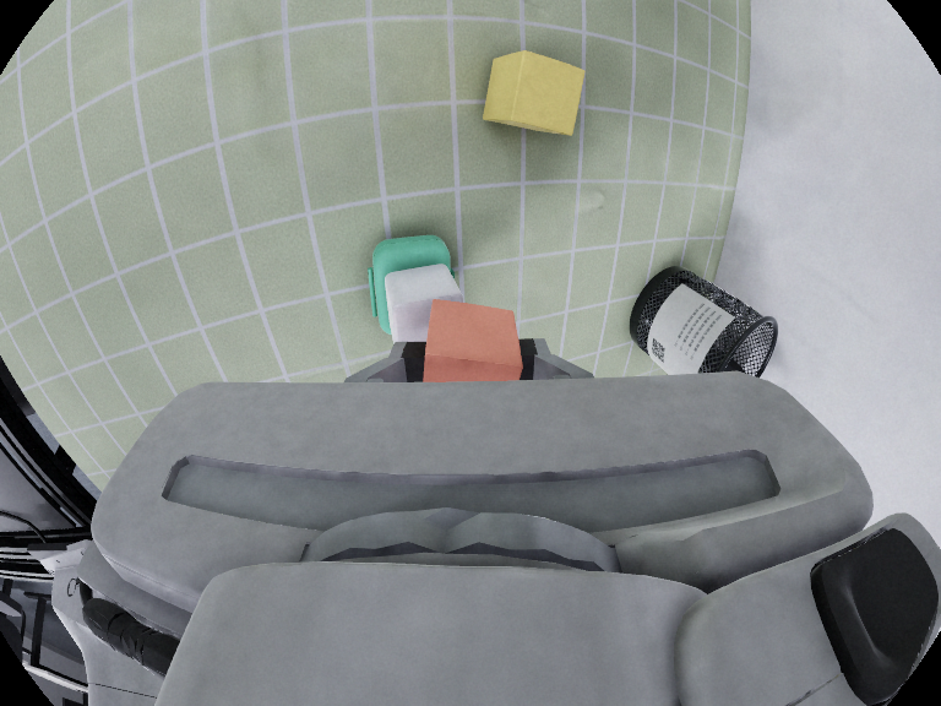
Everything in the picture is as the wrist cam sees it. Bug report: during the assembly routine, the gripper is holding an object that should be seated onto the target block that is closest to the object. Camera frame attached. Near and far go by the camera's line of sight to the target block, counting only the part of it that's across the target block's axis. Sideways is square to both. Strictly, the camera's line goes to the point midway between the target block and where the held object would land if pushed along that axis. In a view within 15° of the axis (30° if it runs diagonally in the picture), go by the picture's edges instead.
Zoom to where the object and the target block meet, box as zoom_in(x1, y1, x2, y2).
zoom_in(350, 240, 540, 430)
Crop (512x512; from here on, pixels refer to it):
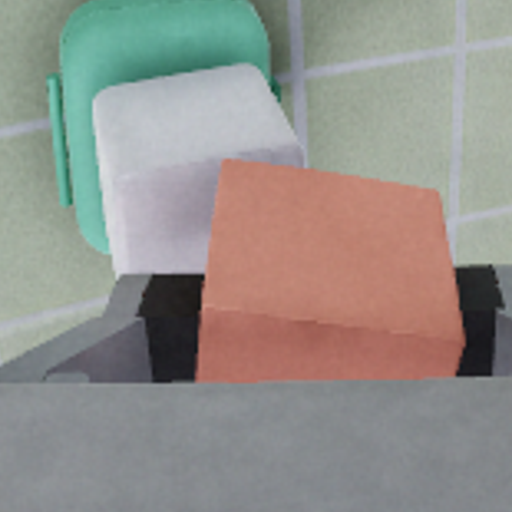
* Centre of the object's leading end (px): (317, 259)
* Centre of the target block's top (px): (214, 242)
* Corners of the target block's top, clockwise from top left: (106, 176), (306, 140), (309, 299), (129, 338)
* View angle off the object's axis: 39.1 degrees
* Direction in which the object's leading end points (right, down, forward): [0.02, -0.66, 0.75]
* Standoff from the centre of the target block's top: 10.8 mm
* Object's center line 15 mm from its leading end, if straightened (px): (350, 310)
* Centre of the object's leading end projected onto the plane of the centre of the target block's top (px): (296, 226)
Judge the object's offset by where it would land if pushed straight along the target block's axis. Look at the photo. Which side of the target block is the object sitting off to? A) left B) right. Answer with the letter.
B
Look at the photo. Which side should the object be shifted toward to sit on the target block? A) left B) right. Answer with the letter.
A
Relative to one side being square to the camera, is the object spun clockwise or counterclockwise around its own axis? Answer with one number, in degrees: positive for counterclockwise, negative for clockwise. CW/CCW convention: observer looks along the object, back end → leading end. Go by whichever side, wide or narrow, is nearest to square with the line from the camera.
-6.2
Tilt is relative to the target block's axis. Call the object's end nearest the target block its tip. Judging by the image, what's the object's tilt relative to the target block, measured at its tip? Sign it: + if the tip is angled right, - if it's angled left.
21.4°
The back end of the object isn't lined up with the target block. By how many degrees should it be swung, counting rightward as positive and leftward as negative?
+21.4°
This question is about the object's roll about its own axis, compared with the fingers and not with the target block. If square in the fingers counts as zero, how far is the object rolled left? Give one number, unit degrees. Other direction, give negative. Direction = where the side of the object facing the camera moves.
-10.2
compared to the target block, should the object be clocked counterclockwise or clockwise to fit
counterclockwise
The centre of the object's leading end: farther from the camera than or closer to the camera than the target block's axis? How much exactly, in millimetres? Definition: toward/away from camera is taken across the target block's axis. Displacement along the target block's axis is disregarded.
5.7 mm farther
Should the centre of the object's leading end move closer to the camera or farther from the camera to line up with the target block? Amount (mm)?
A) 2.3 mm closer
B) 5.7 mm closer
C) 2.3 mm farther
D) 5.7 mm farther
B
